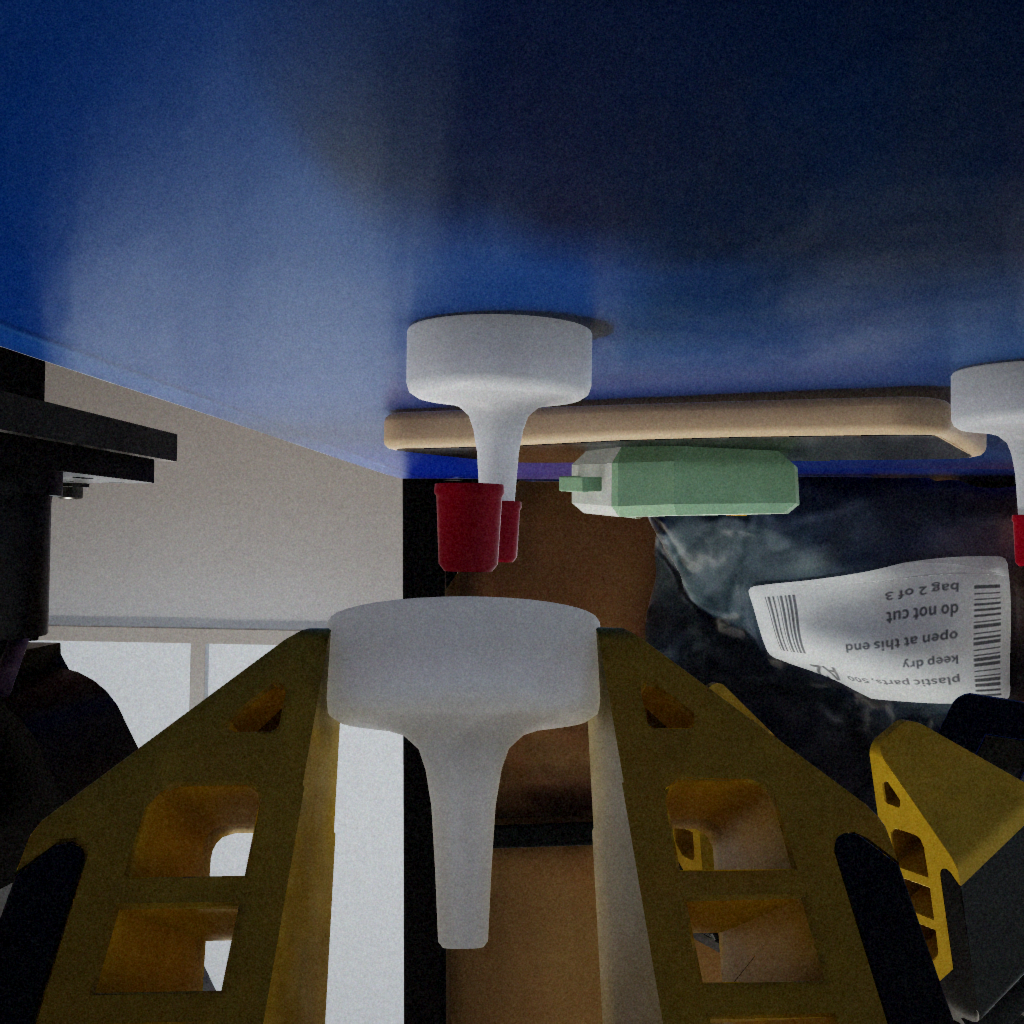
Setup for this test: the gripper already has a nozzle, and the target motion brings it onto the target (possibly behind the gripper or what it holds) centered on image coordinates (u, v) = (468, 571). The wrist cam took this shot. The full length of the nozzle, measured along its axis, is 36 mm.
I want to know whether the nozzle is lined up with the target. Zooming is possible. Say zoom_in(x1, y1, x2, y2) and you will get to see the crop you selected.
zoom_in(300, 520, 660, 880)
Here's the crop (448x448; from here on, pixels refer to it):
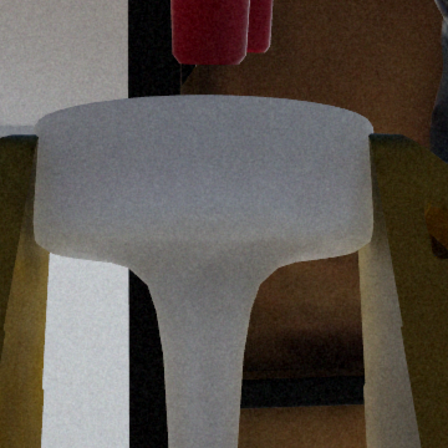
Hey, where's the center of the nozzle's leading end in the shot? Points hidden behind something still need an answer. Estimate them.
(204, 128)
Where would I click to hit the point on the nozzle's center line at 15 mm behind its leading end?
(203, 289)
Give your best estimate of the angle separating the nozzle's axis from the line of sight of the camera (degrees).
79.6
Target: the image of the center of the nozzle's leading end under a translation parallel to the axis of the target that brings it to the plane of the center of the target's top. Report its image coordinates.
(205, 64)
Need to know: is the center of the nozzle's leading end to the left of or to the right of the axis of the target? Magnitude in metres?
0.0004 m left
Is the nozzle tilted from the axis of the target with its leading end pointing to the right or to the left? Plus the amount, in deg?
0.7 degrees left
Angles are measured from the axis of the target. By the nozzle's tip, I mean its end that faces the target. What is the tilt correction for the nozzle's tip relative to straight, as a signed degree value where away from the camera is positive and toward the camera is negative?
-14.6°
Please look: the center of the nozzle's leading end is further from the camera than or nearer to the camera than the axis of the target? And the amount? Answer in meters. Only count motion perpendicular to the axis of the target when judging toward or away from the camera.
Unclear from this view: somewhere between 0.0160 m nearer and 0.0020 m further. I'd look again from closer, or from another side.
